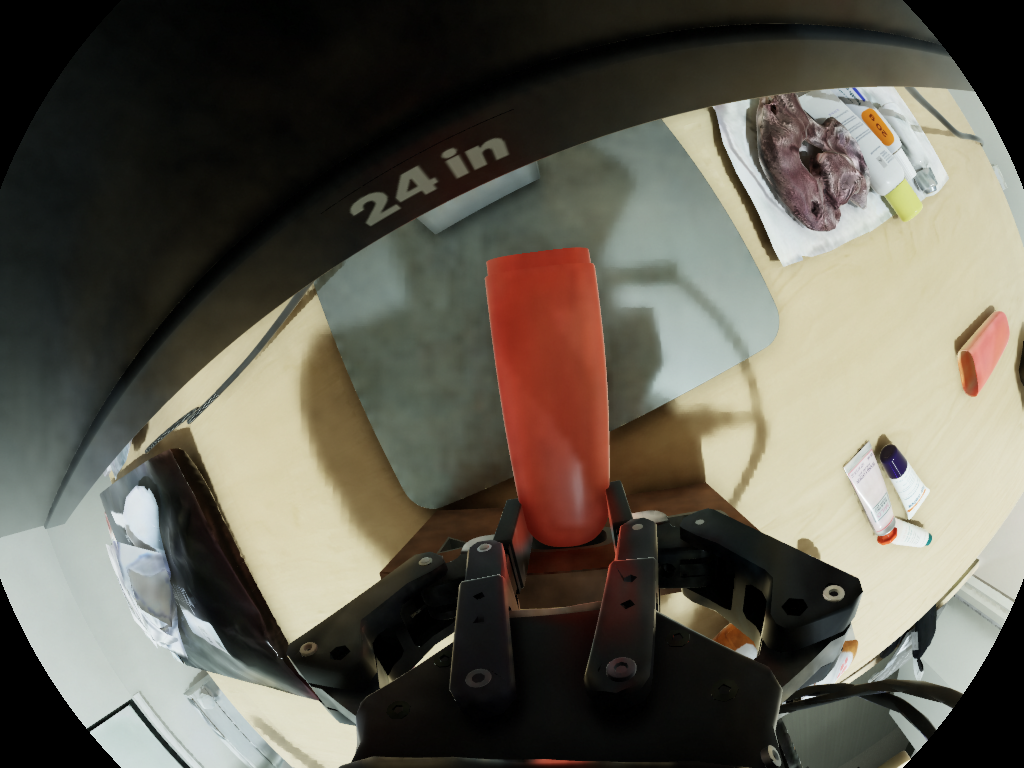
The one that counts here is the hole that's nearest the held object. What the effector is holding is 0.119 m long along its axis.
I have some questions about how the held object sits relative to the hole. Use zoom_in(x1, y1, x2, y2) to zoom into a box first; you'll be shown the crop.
zoom_in(360, 220, 770, 630)
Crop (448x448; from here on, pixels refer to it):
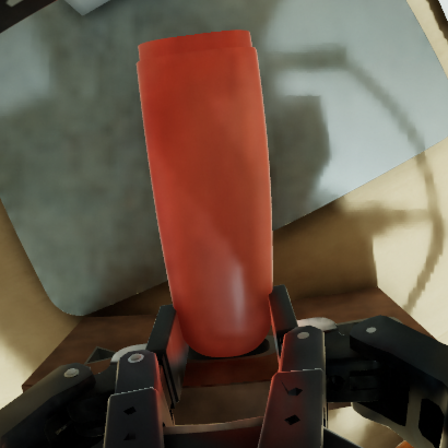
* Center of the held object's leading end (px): (227, 352)
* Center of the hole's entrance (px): (226, 348)
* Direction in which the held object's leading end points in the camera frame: [0.12, 0.99, 0.09]
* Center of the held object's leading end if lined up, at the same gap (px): (226, 343)
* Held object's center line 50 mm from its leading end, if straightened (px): (214, 230)
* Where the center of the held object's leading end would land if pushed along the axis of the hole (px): (228, 357)
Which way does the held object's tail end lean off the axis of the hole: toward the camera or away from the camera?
Toward
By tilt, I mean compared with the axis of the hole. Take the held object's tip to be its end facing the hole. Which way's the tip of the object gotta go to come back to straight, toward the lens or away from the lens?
Toward
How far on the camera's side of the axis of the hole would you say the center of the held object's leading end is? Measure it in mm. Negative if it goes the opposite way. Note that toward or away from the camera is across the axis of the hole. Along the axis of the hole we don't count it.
9
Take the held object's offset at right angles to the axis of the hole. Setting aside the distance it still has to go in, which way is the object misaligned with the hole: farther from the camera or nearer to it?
Nearer
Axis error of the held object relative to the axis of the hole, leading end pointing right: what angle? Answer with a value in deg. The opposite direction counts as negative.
-1
